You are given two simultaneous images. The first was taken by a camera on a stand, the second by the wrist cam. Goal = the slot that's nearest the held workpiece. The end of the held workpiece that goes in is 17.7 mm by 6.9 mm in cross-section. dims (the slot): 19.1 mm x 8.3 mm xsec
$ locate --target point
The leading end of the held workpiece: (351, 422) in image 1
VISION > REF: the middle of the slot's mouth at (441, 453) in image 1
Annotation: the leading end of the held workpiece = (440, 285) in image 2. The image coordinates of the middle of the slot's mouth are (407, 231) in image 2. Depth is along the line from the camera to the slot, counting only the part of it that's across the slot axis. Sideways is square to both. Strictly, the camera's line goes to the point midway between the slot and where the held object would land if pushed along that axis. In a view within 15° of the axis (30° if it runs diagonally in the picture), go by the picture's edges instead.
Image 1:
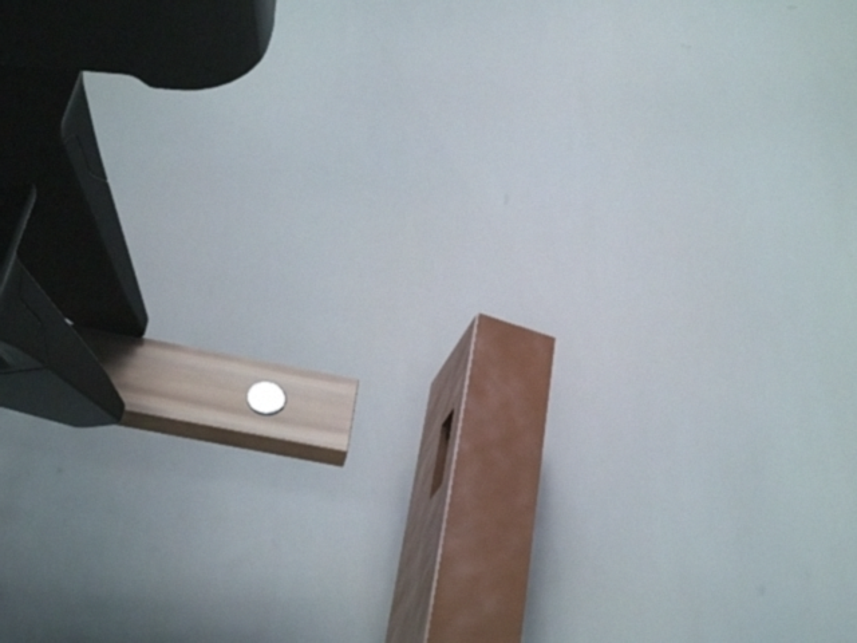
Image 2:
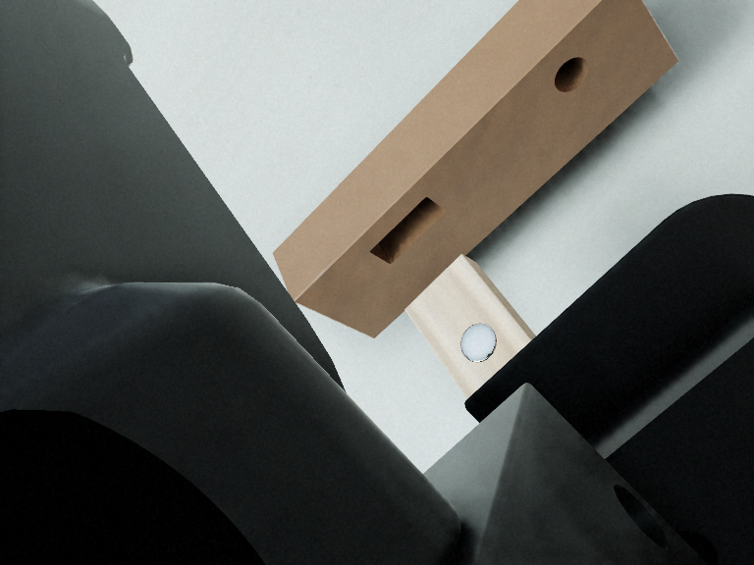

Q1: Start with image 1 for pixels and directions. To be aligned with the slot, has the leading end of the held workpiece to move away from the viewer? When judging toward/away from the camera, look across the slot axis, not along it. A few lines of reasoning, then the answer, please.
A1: Image 1: leading end at (351, 422), slot at (441, 453)
Image 2: leading end at (440, 285), slot at (407, 231)
Let g be the gap along the axis, d the offset away from image 1's camera, and s the offset downward in image 1
s ≈ -0.6 mm
In image 1 it looks 19.6 mm out along the axis: 0.98 g + 0.21 d = 19.6
In image 2 it looks 13.7 mm out along the axis: 0.73 g + 0.66 d + 0.16 s = 13.7
Solving: g = 20.3 mm, d = -1.6 mm
Answer: yes

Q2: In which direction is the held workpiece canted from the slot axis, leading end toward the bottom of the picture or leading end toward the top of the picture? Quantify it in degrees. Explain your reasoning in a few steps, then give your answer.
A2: Leading end at (351, 422)
30 mm back along its center line: (206, 395)
If it were straight, that would be at (211, 379)
The difference has a component of 16.9 px toward the bottom of the picture
At about 4.95 px/mm, that's 16.9 / 4.95 = 3.4 mm
Its tail end leans asin(3.4 / 30) = 7° that way, so its leading end points toward the top of the picture
Answer: up, 7 degrees

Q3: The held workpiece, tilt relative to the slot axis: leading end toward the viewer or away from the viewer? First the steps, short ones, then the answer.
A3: If it were straight, the held workpiece would be seen about 82° from end-on
It's seen about 87° from end-on
Its tail end leans 87 - 82 = 5° away from the viewer, so its leading end points toward the viewer
Answer: toward
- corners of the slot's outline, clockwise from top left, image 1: (454, 406), (441, 484), (428, 501), (441, 424)
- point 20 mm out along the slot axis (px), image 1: (351, 425)
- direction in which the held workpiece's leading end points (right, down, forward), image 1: [0.98, 0.19, 0.09]
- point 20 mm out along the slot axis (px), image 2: (442, 288)
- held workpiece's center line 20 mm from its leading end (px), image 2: (491, 353)
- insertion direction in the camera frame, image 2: [-0.35, -0.67, 0.65]
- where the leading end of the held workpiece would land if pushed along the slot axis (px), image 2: (404, 226)
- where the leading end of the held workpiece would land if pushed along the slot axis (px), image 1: (444, 451)

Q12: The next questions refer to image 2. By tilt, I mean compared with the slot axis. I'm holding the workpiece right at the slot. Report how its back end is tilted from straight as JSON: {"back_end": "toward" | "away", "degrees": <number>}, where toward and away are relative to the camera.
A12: {"back_end": "away", "degrees": 7}

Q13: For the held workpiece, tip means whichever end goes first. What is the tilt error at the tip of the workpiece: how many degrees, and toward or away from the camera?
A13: 7° toward the camera

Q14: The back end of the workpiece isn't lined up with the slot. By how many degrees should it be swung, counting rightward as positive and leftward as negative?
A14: -5°

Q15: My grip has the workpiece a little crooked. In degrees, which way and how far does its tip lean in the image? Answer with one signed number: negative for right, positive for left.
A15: 5°
